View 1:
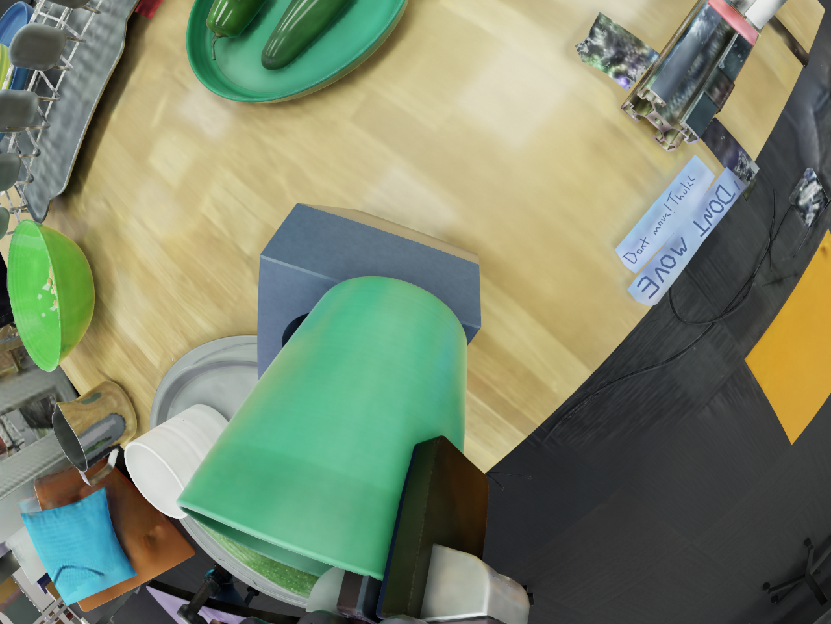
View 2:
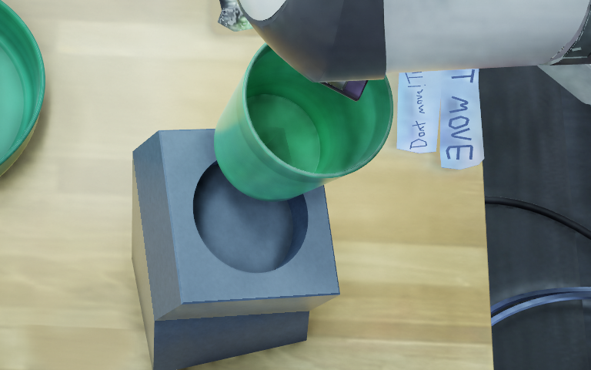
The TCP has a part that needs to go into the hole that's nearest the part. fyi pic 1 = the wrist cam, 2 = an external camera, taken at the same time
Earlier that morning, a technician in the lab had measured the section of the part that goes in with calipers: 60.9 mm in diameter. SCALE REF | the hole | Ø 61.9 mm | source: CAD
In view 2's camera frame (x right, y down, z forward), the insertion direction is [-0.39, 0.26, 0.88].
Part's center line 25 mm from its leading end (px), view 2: [282, 133]
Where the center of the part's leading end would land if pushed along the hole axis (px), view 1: [392, 323]
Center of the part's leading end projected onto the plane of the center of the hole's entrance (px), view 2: [263, 150]

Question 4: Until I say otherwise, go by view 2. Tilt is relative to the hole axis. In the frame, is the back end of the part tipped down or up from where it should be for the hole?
down

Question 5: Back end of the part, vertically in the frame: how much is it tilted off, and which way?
1.6°, down
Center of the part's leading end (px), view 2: [268, 146]
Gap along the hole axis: 6 mm

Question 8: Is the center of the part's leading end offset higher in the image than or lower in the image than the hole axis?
Higher

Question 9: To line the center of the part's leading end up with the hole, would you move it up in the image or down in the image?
Down
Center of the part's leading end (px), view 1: [390, 336]
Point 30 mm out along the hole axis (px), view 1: [332, 419]

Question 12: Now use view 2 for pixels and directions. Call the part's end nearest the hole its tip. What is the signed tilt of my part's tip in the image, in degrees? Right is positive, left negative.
6.1°

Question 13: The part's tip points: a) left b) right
b
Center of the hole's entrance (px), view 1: [348, 360]
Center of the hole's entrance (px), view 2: [251, 212]
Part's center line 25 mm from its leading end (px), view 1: [370, 390]

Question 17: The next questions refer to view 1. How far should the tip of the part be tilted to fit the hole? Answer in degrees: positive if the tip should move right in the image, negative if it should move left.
-6.3°
